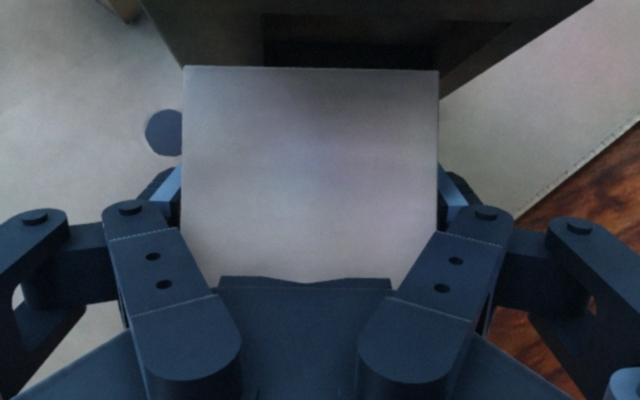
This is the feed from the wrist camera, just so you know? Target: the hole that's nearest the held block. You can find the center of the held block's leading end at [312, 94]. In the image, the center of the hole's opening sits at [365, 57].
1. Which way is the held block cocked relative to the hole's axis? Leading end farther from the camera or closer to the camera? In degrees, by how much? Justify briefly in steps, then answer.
If it were straight, the held block would be seen about 77° from end-on
It's seen about 78° from end-on
Its tail end leans 78 - 77 = 1° farther from the camera, so its leading end points closer to the camera
Final answer: closer, 1°
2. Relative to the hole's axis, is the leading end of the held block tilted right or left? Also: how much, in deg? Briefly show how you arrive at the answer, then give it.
Leading end at [312, 94]
50 mm back along its center line: [309, 268]
If it were straight, that would be at [312, 269]
The difference has a component of 3.1 px left
At about 3.48 px/mm, that's 3.1 / 3.48 = 0.9 mm
Its tail end leans asin(0.9 / 50) = 1° that way, so its leading end points right
Final answer: right, 1°
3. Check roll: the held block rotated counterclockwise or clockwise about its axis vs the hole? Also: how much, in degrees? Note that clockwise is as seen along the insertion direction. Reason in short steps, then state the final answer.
Across its leading end, its midline runs from [210, 92] to [415, 96]
Matched to the hole, that would run from [209, 90] to [412, 98]
So it's rolled about 5° counterclockwise
Final answer: counterclockwise, 5°
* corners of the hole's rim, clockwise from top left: [260, 12], [514, 22], [432, 85], [264, 81]
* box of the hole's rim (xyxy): [260, 12, 514, 85]
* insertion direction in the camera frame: [0.00, -1.00, 0.02]
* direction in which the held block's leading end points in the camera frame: [0.02, -1.00, 0.00]
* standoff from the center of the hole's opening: 11.1 mm
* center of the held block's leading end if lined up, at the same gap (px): [365, 95]
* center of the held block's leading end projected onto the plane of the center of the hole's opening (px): [313, 56]
